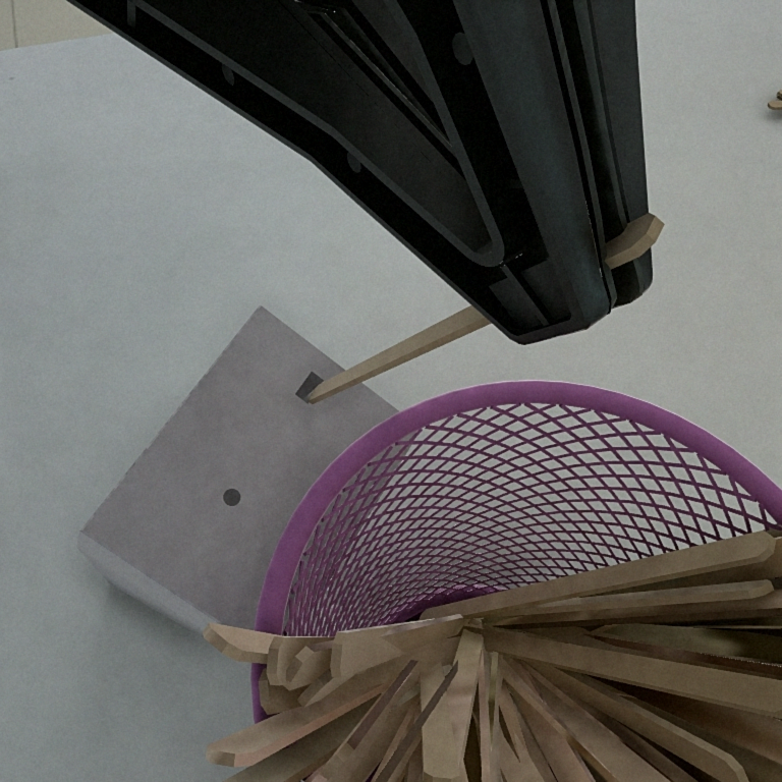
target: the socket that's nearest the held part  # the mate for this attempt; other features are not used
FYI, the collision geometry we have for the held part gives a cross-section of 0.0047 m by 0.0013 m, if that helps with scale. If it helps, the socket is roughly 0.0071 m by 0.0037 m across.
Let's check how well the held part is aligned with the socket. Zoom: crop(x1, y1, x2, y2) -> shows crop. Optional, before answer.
crop(240, 350, 360, 470)
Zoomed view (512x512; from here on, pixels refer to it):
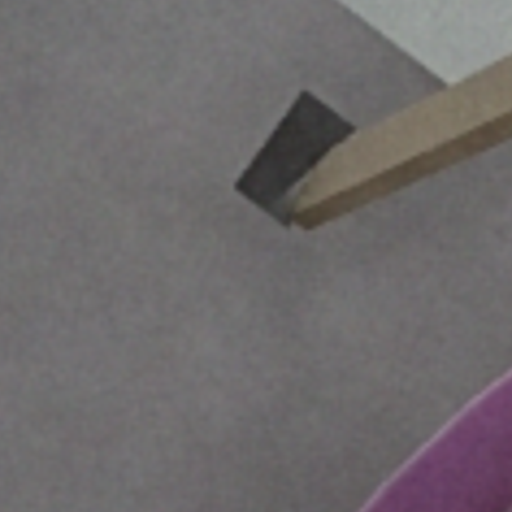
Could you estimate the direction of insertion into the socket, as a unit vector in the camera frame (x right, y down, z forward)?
[-0.39, 0.25, 0.89]
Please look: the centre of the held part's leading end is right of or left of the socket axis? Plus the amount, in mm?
0 mm
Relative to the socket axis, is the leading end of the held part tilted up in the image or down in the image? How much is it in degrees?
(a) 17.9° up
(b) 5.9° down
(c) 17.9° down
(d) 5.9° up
d
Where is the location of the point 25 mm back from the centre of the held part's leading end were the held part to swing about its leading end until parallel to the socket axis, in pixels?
(471, 59)
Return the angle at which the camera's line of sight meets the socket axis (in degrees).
22.8°
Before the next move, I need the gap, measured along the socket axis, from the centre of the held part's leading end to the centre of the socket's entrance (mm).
2 mm
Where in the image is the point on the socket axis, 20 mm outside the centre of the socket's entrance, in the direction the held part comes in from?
(415, 53)
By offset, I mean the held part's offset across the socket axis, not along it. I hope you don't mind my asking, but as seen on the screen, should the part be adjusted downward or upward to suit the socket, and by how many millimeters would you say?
Upward, 3 mm
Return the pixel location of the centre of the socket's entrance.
(296, 158)
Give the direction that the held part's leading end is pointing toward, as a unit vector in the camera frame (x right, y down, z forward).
[-0.39, 0.15, 0.91]
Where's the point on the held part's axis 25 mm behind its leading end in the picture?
(473, 113)
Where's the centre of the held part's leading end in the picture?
(312, 192)
